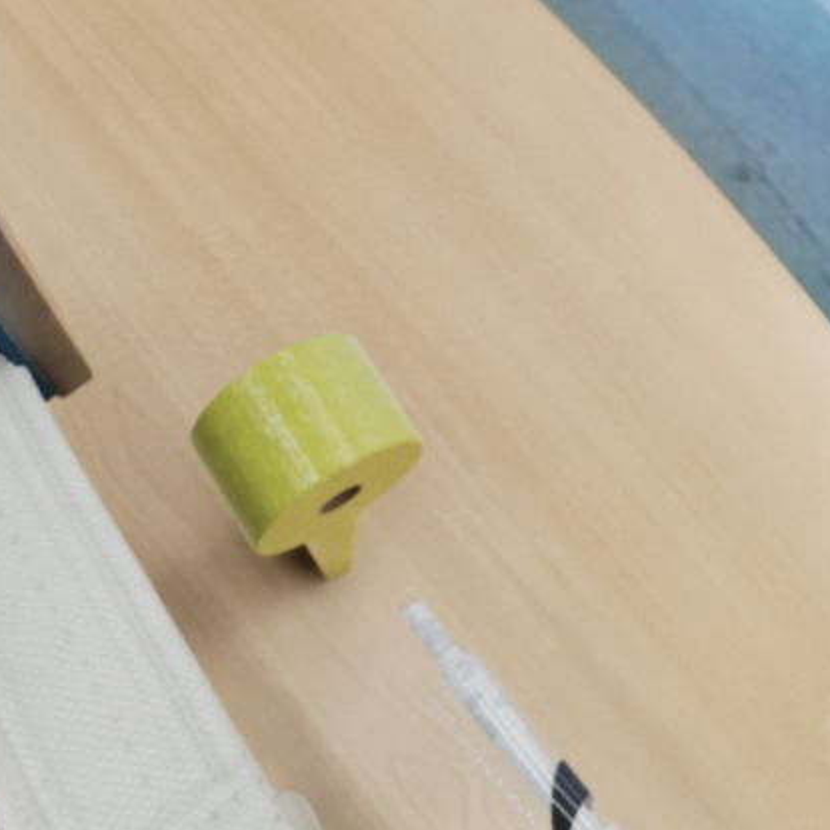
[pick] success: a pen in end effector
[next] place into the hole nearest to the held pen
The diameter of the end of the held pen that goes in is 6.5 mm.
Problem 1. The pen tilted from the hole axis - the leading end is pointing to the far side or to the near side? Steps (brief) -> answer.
If it were straight, the pen would be seen about 83° from end-on
It's seen about 71° from end-on
Its tail end leans 83 - 71 = 12° to the near side, so its leading end points to the far side
=> Far side

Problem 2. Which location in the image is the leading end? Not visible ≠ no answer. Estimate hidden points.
(402, 596)

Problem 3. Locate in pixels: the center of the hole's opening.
(340, 499)

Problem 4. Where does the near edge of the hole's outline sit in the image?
(337, 494)

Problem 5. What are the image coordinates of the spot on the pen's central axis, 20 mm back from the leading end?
(466, 678)

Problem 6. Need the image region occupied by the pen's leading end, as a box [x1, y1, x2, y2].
[390, 585, 414, 606]

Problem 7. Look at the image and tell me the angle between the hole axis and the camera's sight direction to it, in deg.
77

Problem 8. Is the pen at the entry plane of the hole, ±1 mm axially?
No

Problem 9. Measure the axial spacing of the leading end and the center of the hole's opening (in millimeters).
22.7

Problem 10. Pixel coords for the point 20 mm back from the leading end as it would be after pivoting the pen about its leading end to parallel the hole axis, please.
(460, 685)

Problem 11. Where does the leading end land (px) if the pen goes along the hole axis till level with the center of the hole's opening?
(339, 496)
